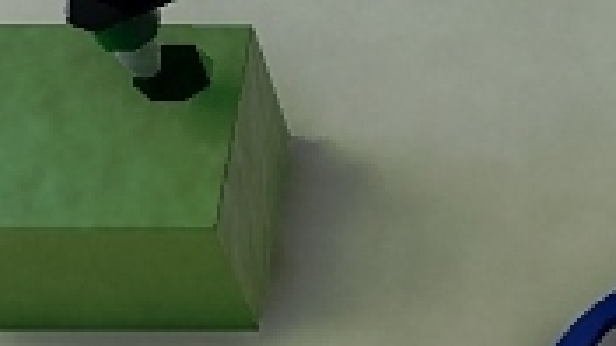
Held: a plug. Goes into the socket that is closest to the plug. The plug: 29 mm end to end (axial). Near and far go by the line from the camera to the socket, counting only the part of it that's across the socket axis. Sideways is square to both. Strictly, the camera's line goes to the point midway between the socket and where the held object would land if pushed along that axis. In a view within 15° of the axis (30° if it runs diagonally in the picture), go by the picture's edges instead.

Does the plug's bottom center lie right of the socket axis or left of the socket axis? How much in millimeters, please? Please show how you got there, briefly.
Bottom at (147, 68), socket at (173, 73)
Gap along the axis ≈ 3.0 mm
Pushed straight in, it lands at (153, 82)
Its miss has a component of 22.6 px left
Scale that way ≈ 5.99 px/mm
Offset = 22.6 / 5.99 = 3.8 mm
Final answer: 3.8 mm left
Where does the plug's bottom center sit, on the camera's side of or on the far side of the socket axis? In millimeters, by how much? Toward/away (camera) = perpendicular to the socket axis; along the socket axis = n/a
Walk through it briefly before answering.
Bottom at (147, 68), socket at (173, 73)
Gap along the axis ≈ 3.0 mm
Pushed straight in, it lands at (153, 82)
Its miss has a component of 2.4 px towards the camera
Scale that way ≈ 4.27 px/mm
Offset = 2.4 / 4.27 = 0.6 mm
Final answer: 0.6 mm to the camera's side
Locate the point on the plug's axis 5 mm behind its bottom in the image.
(136, 46)
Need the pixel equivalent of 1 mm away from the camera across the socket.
4.3
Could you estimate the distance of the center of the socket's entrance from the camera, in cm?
29.5 cm
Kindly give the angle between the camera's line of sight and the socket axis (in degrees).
49
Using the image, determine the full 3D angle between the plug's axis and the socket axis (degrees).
3
